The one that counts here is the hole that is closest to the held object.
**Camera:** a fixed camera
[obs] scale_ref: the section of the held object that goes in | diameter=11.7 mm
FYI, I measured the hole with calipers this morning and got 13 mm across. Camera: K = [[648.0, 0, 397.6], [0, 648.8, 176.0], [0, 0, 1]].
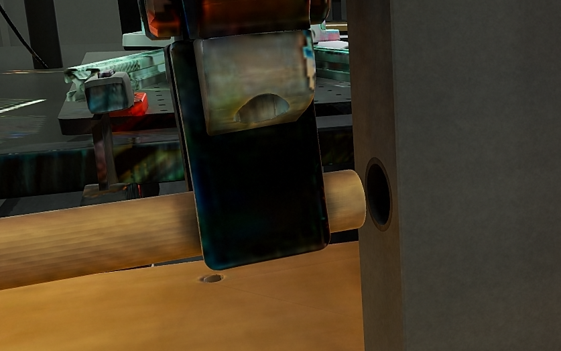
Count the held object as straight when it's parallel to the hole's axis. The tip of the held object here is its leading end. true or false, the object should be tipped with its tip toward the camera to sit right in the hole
false

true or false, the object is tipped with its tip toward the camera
true

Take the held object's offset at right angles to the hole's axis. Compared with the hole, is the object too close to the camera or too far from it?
Too close

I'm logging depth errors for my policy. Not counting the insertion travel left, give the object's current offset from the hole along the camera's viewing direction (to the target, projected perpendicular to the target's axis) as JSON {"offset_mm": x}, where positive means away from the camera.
{"offset_mm": -6}

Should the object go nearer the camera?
No
